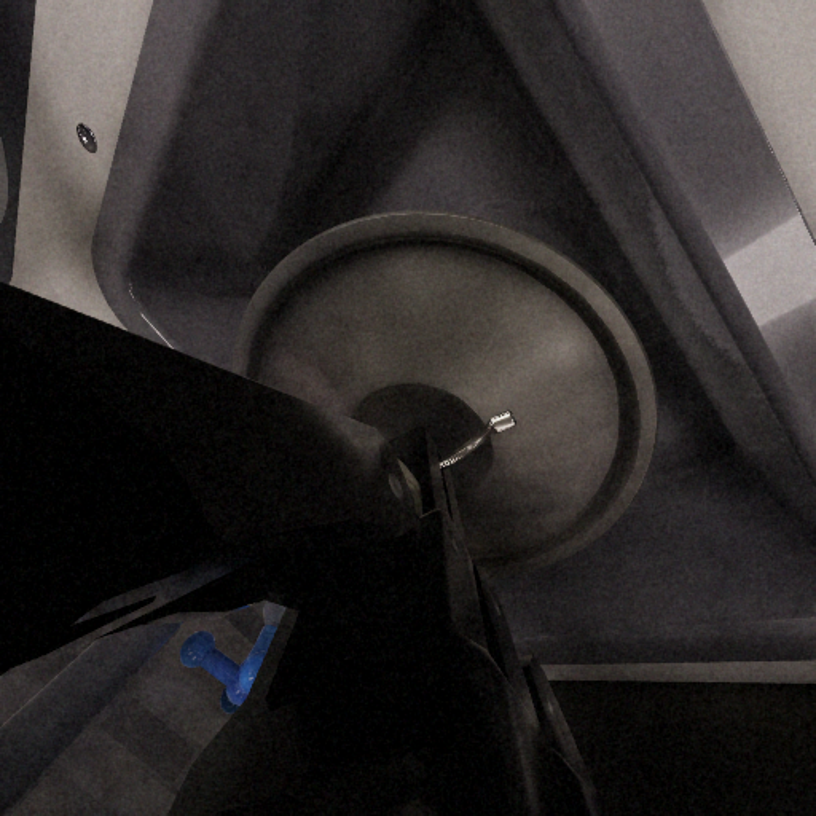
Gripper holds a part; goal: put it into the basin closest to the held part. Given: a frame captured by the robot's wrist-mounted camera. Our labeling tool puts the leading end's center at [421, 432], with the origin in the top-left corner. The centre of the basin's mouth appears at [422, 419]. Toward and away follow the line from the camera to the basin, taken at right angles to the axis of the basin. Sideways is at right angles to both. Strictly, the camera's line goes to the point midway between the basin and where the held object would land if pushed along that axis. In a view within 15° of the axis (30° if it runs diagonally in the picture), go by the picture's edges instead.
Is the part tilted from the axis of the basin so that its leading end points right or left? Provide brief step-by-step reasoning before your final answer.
Leading end at [421, 432]
10 mm back along its center line: [414, 451]
If it were straight, that would be at [411, 450]
The difference has a component of 3.9 px right
At about 3.4 px/mm, that's 3.9 / 3.4 = 1.1 mm
Its rear end leans asin(1.1 / 10) = 6° that way, so its leading end points left
Answer: Left

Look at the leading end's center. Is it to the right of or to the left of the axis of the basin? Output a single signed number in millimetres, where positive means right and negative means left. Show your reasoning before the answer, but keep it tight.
Leading end at [421, 432], basin at [422, 419]
Gap along the axis ≈ 6.8 mm
Pushed straight in, it lands at [428, 422]
Its miss has a component of 6.8 px right
Scale that way ≈ 2.98 px/mm
Offset = 6.8 / 2.98 = 2.3 mm
Answer: 2.3
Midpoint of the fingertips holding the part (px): [405, 462]
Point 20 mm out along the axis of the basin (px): [400, 452]
